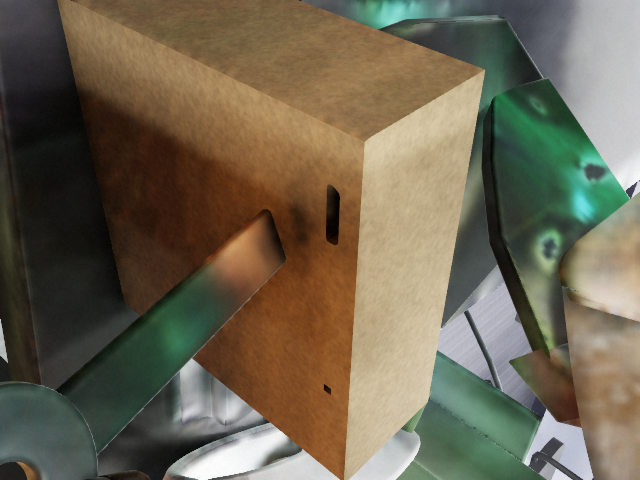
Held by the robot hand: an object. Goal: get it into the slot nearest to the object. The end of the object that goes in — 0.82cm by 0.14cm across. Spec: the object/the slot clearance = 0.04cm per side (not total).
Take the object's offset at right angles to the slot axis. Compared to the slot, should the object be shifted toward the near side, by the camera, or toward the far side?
Toward the near side, 8.5 mm.

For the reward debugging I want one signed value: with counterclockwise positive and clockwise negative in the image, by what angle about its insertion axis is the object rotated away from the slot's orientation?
22.0°

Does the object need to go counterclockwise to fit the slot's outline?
No

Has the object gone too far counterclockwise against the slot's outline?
Yes

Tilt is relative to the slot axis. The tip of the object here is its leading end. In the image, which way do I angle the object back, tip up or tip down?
Tip down

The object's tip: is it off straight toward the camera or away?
Away, by 12.5°.

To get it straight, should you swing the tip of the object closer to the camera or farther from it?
closer
